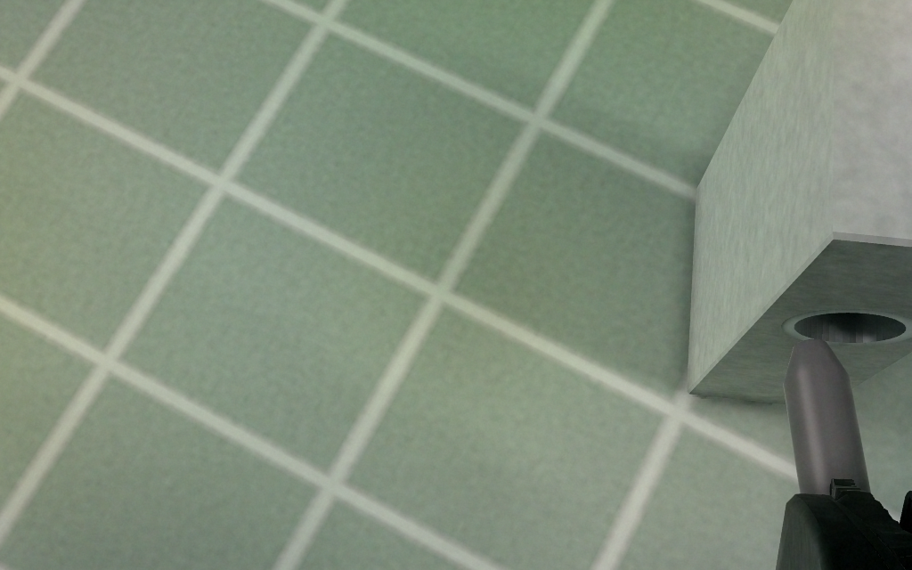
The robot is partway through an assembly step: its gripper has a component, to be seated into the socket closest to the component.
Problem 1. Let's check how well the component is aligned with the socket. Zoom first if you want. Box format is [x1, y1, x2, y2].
[602, 220, 912, 530]
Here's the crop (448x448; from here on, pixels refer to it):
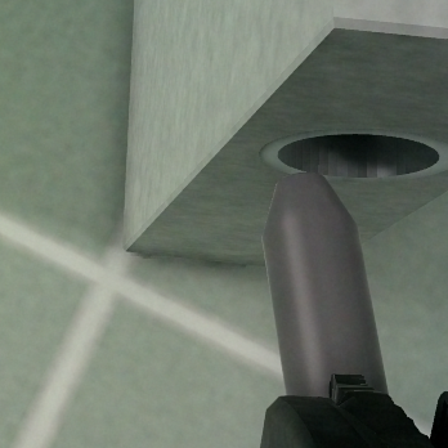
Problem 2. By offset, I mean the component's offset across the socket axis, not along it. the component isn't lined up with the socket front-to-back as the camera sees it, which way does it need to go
back, away from the camera
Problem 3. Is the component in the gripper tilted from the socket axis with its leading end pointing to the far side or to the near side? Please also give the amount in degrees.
Far side, 5°
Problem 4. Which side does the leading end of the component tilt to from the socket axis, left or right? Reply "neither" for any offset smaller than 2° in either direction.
Left
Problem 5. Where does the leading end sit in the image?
(300,179)
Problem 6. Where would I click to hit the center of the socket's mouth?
(357,156)
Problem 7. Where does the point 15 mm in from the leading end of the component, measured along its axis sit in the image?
(328,345)
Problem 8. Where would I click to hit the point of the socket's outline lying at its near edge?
(358,134)
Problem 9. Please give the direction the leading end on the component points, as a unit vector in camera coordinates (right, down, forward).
[-0.01, -0.90, 0.43]
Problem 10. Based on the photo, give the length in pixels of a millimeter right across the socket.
11.8
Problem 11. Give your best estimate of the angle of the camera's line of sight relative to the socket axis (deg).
73°
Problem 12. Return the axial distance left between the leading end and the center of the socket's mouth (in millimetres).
4 mm
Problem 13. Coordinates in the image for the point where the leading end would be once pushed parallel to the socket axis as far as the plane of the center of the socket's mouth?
(300,139)
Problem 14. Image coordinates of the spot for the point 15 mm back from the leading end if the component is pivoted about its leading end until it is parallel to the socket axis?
(298,349)
